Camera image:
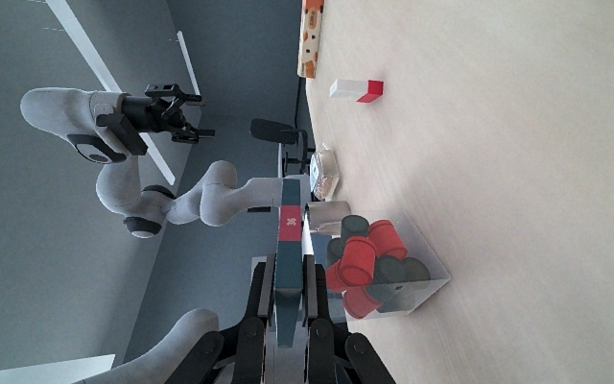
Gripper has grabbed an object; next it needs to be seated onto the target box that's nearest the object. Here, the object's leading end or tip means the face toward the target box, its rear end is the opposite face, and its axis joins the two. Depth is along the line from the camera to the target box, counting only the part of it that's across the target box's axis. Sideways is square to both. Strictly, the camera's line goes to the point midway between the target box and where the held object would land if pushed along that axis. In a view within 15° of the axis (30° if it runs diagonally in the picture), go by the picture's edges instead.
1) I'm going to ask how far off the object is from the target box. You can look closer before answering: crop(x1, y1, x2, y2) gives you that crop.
crop(110, 114, 380, 384)
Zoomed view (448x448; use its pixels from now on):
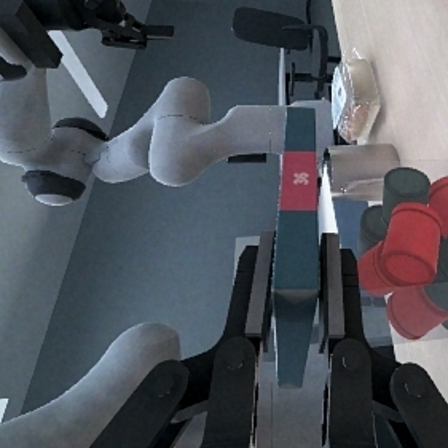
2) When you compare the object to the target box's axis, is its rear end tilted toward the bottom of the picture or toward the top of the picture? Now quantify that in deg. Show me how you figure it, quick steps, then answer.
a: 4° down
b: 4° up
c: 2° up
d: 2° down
Leading end at x=308, y=257
10 mm back along its center line: x=291, y=257
If it were straight, that would be at x=291, y=258
The difference has a component of 1.2 px toward the top of the picture
At about 1.83 px/mm, that's 1.2 / 1.83 = 0.7 mm
Its rear end leans asin(0.7 / 10) = 4° that way, so its leading end points toward the bottom of the picture
So: b
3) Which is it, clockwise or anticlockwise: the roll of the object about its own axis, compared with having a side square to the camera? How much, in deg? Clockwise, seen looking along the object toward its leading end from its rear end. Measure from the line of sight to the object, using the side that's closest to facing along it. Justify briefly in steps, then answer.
Across its leading end, its midline runs from x=308, y=191 to x=308, y=353
Square to the camera, that would run from x=310, y=176 to x=306, y=354
So it's rolled about 27° anticlockwise
So: 27° anticlockwise
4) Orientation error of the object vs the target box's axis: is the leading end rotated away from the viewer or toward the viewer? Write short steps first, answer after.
If it were straight, the object would be seen about 83° from end-on
It's seen about 87° from end-on
Its rear end leans 87 - 83 = 4° away from the viewer, so its leading end points toward the viewer
So: toward
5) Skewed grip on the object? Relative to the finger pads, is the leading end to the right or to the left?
right
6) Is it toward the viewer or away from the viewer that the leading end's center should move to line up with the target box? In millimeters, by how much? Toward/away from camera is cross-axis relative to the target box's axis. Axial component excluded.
Unclear from this view: somewhere between 13.0 mm toward and 11.0 mm away. A closer look or another angle would help.
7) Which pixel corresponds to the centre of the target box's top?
x=325, y=255
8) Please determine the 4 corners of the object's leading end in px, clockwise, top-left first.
x=315, y=107, x=320, y=287, x=302, y=388, x=303, y=245
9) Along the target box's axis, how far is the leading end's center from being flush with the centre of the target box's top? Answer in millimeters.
11.4 mm
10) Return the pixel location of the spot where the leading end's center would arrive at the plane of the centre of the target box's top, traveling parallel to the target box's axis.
x=327, y=256
